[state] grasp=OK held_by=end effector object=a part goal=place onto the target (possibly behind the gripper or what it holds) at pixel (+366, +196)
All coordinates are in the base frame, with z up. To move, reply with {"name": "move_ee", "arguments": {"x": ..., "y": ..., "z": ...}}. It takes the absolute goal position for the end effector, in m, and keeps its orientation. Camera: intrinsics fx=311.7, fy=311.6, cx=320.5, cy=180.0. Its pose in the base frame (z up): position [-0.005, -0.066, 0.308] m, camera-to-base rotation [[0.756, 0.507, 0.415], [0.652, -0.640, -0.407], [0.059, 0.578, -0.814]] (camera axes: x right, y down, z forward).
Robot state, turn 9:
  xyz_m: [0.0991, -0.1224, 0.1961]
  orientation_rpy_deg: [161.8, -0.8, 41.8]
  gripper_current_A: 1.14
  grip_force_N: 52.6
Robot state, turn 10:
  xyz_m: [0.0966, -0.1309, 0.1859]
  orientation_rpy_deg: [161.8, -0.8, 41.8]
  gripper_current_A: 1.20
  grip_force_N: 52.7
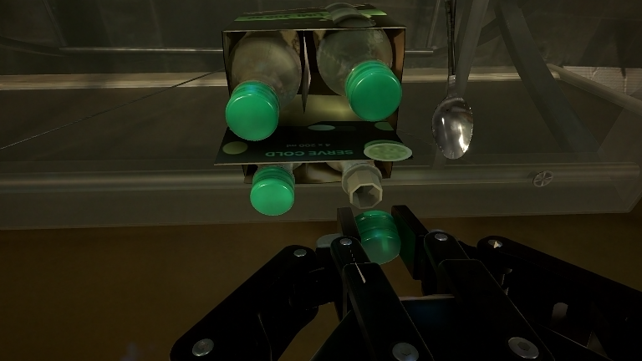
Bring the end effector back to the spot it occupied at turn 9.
{"name": "move_ee", "arguments": {"x": 0.0991, "y": -0.1224, "z": 0.1961}}
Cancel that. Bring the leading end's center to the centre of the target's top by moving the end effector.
{"name": "move_ee", "arguments": {"x": 0.0959, "y": -0.1285, "z": 0.1636}}
